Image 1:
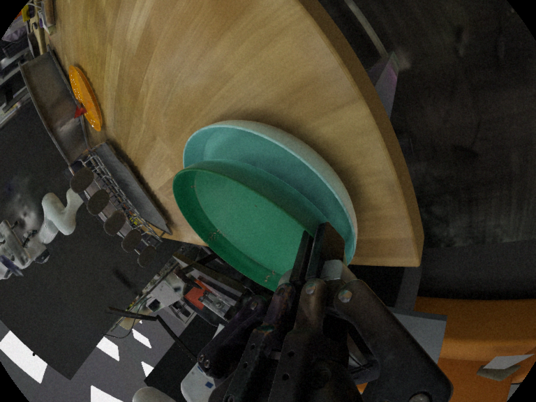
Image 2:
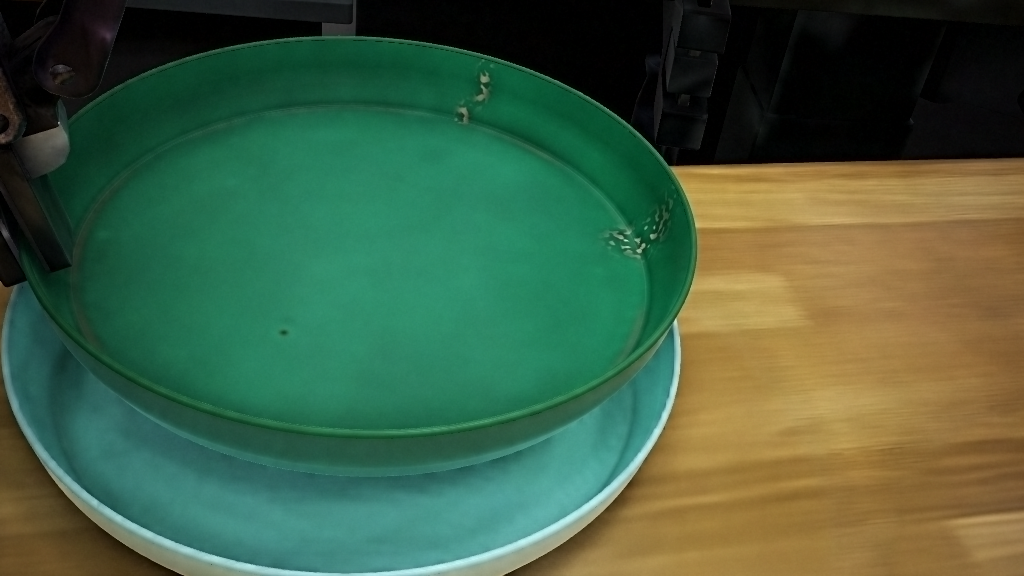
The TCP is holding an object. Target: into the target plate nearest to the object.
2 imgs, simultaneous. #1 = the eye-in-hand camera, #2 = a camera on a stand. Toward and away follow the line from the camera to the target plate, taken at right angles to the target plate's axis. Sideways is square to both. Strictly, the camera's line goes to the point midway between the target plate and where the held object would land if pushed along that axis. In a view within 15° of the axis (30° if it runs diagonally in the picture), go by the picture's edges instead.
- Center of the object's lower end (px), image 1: (261, 231)
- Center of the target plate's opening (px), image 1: (255, 217)
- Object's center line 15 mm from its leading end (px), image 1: (252, 243)
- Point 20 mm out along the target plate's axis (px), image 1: (242, 233)
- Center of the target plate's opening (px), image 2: (356, 301)
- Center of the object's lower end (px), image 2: (368, 258)
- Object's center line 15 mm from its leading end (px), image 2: (369, 216)
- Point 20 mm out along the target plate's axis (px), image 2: (357, 245)
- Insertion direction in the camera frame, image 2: [-0.11, 0.76, 0.64]
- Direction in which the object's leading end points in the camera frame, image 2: [-0.11, 0.77, 0.63]
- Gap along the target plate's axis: 2.2 mm
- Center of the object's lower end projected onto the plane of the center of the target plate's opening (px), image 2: (367, 263)
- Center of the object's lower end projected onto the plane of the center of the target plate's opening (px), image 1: (262, 230)
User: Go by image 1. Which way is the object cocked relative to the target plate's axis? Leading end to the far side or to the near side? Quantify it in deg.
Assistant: 0°
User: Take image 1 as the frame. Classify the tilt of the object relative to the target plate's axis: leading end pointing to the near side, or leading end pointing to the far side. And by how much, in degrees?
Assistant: 0°
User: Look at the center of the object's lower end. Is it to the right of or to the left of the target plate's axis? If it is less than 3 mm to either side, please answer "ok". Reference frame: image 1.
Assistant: Right
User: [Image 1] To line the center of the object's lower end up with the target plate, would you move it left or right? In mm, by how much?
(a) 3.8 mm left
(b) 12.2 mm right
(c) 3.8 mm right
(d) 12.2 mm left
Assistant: d
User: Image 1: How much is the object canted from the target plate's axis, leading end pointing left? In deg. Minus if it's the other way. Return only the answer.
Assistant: +1
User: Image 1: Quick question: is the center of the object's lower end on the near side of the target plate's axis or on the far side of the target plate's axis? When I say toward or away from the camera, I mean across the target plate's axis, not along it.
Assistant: Far side
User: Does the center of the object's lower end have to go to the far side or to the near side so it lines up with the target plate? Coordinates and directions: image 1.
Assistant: Near side
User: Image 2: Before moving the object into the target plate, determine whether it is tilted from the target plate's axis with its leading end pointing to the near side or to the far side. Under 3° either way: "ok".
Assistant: ok
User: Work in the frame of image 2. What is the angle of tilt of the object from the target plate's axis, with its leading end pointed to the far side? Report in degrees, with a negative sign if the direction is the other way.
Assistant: -1
